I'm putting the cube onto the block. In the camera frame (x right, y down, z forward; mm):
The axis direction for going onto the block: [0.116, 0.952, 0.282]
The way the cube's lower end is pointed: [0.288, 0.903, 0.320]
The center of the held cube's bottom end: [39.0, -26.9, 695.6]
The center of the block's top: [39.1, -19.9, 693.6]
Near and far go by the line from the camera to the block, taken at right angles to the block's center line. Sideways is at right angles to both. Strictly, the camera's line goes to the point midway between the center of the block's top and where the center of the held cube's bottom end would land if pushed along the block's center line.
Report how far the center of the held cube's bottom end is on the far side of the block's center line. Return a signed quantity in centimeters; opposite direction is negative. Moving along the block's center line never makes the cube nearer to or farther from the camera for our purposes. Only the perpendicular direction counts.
+0.4
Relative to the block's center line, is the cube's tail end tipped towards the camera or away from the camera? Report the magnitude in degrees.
Towards, 3°
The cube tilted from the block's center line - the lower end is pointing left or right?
Right
